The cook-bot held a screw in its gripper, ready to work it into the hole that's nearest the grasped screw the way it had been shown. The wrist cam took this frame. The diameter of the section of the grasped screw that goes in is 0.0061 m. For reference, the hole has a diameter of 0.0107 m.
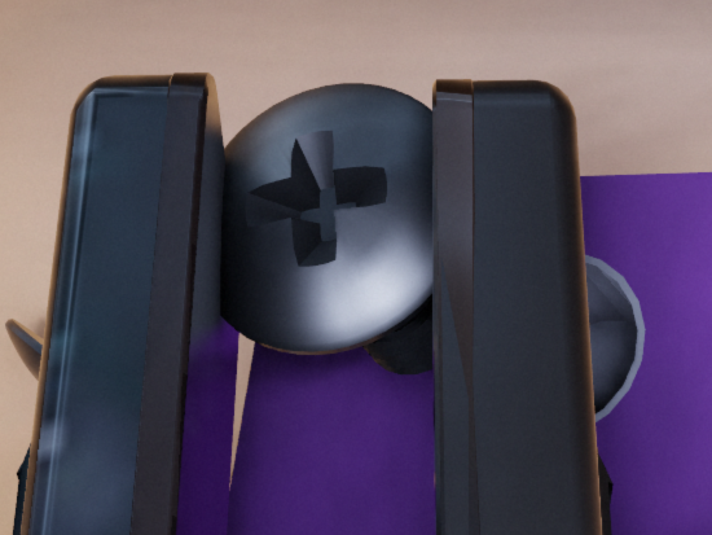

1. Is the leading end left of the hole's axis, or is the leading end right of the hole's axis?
left

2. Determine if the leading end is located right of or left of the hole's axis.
left

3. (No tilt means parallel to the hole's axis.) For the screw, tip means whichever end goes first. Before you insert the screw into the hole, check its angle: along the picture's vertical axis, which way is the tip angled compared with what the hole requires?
Down

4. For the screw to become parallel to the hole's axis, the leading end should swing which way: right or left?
right

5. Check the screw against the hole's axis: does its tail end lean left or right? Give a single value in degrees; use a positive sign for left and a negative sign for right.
-5.8
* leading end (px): x=420, y=332
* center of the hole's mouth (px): x=547, y=344
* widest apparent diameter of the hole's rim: 184 px
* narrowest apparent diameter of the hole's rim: 163 px
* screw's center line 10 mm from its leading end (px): x=366, y=262
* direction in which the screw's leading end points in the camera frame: [0.31, 0.40, 0.86]
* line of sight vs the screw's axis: 28.0°
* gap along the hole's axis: 3.9 mm
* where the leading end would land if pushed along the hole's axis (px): x=445, y=353
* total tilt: 6.1°
